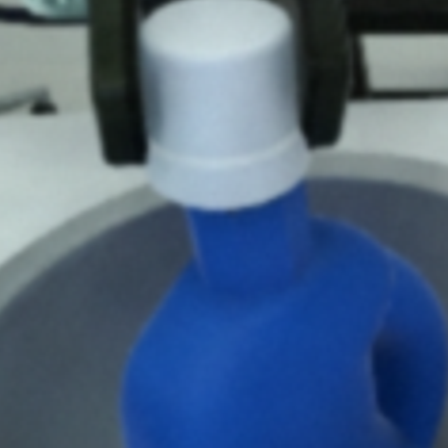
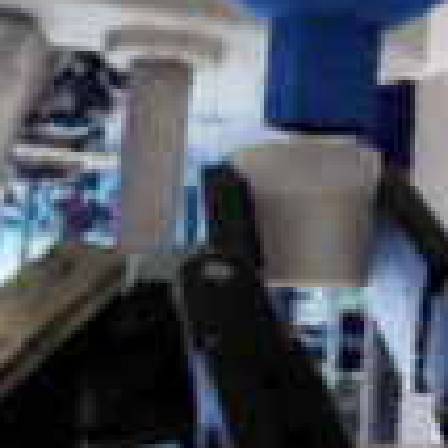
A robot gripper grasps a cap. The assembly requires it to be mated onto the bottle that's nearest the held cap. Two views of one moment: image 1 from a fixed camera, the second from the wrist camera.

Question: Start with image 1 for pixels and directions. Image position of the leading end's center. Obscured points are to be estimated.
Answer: [227, 162]

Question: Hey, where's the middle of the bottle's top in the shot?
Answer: [239, 172]

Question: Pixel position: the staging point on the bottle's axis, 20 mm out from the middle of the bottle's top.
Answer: [220, 59]

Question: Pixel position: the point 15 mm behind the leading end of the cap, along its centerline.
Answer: [219, 74]

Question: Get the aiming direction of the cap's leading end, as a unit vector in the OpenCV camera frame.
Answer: [0.04, 0.79, 0.61]

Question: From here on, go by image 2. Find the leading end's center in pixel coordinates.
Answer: [304, 151]

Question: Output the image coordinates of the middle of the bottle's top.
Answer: [317, 128]

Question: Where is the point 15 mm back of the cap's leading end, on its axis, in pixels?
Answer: [305, 239]

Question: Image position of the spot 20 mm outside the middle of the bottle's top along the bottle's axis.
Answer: [310, 246]

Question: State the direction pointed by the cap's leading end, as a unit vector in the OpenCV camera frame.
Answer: [0.03, -0.98, 0.19]

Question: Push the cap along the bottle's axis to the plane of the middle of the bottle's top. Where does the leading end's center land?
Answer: [305, 129]

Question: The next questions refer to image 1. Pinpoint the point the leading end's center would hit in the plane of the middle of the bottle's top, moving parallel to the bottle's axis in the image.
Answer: [230, 182]

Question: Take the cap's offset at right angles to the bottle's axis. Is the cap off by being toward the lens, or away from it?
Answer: Toward the lens, 2.3 mm.

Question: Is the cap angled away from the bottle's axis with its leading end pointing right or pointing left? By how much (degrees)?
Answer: 4 deg left

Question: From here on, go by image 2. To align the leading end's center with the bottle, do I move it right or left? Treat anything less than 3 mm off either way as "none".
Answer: none

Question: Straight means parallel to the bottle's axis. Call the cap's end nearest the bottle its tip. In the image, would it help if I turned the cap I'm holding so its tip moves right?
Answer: Yes

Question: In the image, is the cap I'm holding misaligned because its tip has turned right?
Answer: No
